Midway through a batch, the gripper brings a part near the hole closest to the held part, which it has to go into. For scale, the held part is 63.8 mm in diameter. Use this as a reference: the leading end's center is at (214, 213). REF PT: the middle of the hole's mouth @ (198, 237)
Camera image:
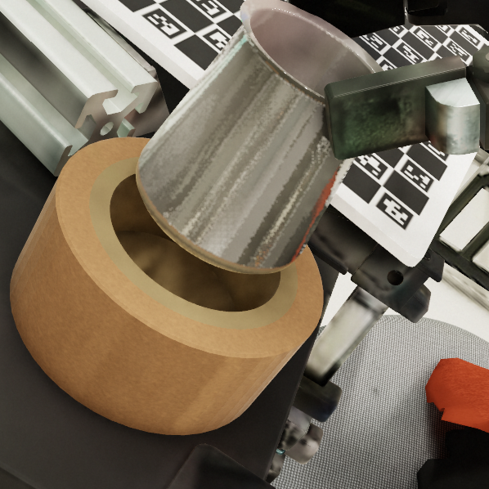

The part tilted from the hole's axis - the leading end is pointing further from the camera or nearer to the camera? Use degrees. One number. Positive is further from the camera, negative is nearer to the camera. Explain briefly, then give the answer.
Leading end at (214, 213)
50 mm back along its center line: (289, 99)
If it were straight, that would be at (289, 101)
The difference has a component of 1.6 px further from the camera
At about 1.4 px/mm, that's 1.6 / 1.4 = 1.1 mm
Its back end leans asin(1.1 / 50) = 1° that way, so its leading end points nearer to the camera
=> -1

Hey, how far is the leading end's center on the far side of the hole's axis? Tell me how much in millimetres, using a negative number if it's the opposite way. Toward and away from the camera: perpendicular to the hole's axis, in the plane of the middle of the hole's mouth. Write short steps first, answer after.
Leading end at (214, 213), hole at (198, 237)
Gap along the axis ≈ 6.9 mm
Pushed straight in, it lands at (205, 227)
Its miss has a component of 11.9 px further from the camera
Scale that way ≈ 1.7 px/mm
Offset = 11.9 / 1.7 = 7.0 mm
=> 7.0
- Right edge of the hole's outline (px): (278, 289)
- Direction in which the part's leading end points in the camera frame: [-0.49, 0.67, 0.56]
